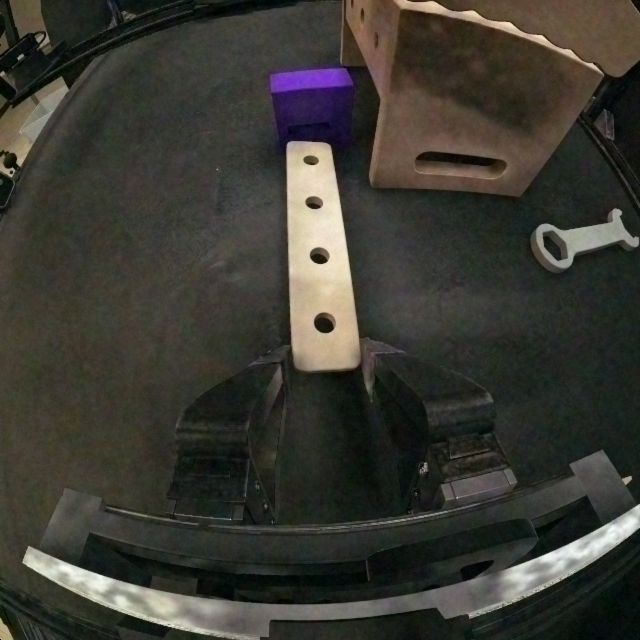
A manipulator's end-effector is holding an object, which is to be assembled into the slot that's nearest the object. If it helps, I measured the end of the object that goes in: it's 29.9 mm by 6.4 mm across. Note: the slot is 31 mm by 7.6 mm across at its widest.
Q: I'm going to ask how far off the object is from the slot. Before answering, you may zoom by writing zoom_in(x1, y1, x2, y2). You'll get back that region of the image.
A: zoom_in(210, 80, 430, 300)
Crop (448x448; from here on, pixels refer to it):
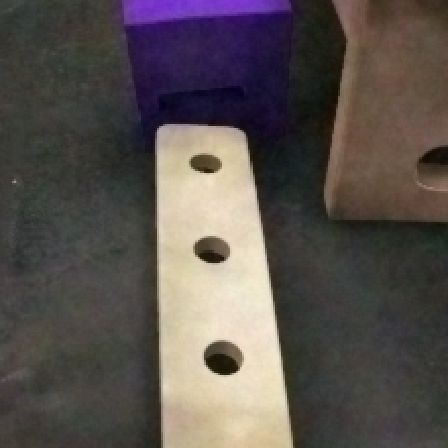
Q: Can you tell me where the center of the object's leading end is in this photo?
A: (199, 131)
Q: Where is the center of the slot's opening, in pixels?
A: (202, 97)
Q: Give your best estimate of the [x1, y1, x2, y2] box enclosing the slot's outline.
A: [156, 85, 246, 110]
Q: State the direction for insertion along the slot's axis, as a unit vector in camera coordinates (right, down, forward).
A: [-0.14, -0.94, 0.30]
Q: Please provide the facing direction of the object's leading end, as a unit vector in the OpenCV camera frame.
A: [-0.07, -0.93, 0.35]
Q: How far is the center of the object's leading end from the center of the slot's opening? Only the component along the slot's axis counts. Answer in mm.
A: 15.2 mm
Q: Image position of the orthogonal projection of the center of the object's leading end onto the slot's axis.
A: (207, 123)
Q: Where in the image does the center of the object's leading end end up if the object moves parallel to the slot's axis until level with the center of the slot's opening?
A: (194, 105)
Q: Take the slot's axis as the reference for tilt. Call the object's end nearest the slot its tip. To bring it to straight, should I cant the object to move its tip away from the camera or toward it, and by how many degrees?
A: Tip toward the camera, 3°
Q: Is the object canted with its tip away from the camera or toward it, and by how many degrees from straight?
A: Tip away from the camera, 3°
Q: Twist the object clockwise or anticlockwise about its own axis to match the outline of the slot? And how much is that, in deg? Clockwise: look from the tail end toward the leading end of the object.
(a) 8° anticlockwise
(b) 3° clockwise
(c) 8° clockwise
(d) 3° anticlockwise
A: a
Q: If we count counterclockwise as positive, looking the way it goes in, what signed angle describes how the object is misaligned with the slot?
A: -8°
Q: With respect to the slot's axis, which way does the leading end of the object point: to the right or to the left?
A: right
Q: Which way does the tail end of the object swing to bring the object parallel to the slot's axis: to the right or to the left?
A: right
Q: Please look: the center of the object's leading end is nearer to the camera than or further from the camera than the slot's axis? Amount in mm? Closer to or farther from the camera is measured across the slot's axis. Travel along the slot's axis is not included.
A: further, 2.8 mm
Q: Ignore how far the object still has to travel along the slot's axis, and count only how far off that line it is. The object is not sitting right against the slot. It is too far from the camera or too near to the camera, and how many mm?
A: Too far from the camera, by 2.8 mm.
